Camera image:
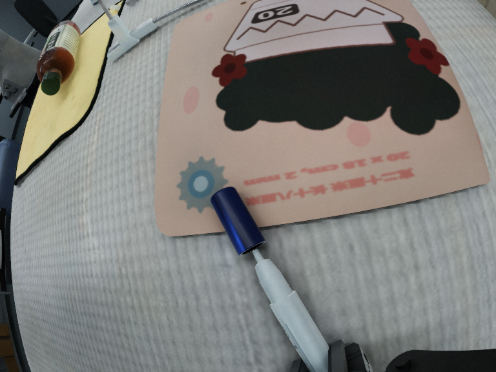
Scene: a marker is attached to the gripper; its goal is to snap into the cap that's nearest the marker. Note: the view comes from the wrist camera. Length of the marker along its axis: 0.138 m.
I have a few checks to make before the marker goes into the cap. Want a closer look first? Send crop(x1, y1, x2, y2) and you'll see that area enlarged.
crop(220, 220, 320, 320)
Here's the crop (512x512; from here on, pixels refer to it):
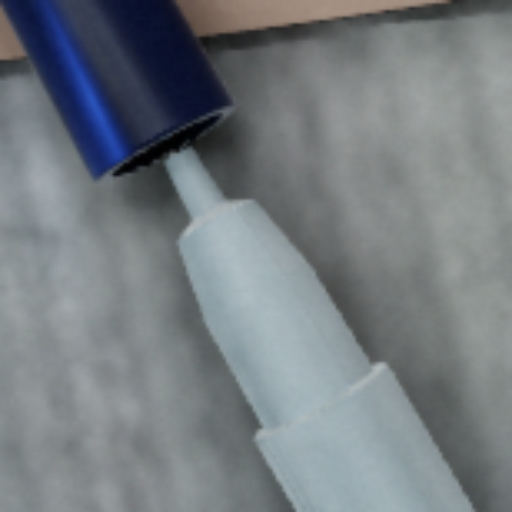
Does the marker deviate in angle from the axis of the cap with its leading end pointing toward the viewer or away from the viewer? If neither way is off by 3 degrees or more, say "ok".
ok
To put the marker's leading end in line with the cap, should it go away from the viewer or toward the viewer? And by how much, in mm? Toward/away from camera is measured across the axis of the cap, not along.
Hard to tell from this view: probably between 6.0 mm toward and 6.0 mm away. I'd look again from closer, or from another side.
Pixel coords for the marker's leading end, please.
x=177, y=154
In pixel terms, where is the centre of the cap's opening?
x=166, y=146
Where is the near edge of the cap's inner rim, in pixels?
x=162, y=139
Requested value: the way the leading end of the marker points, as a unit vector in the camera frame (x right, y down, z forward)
[-0.48, -0.80, 0.36]
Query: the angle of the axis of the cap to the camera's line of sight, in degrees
83.4 degrees
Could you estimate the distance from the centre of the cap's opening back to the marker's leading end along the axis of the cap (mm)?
0.9 mm
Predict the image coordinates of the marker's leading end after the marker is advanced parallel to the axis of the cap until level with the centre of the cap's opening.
x=172, y=146
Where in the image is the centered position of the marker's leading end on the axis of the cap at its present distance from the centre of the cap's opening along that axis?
x=171, y=154
